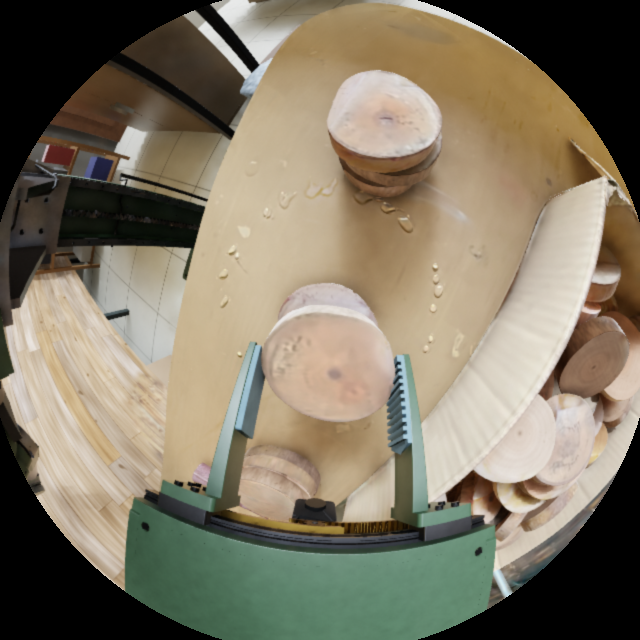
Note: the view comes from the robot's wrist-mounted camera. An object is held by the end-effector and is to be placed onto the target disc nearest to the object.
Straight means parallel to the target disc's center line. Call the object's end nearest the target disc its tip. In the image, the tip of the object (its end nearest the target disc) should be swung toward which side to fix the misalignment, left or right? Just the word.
right

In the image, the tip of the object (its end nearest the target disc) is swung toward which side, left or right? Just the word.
left
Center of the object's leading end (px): [327, 360]
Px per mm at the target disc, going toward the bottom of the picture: 1.5
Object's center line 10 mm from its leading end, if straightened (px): [324, 366]
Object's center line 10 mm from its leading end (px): [327, 367]
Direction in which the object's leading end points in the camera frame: [0.07, -0.21, 0.97]
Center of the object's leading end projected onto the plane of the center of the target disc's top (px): [333, 348]

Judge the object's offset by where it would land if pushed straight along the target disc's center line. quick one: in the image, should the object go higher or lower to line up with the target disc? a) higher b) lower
a
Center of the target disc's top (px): [325, 334]
